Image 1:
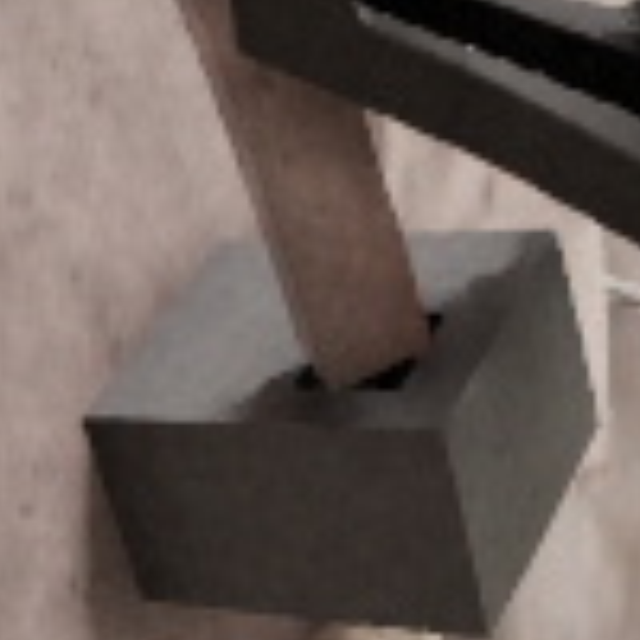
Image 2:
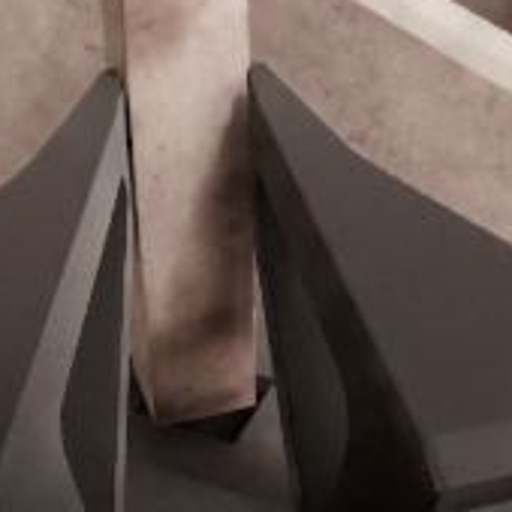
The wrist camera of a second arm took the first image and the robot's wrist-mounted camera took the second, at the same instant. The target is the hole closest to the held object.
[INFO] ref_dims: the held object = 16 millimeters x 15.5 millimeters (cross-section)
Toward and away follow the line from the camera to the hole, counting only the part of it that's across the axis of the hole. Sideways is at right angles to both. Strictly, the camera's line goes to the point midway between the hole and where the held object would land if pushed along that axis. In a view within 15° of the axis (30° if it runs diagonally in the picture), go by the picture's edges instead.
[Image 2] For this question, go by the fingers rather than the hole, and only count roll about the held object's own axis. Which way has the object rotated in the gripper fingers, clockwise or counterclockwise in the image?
Counterclockwise

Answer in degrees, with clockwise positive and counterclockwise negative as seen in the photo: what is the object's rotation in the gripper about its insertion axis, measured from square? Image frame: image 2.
-15°

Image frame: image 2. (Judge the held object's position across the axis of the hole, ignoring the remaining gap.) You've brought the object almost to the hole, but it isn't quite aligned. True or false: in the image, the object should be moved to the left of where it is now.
False
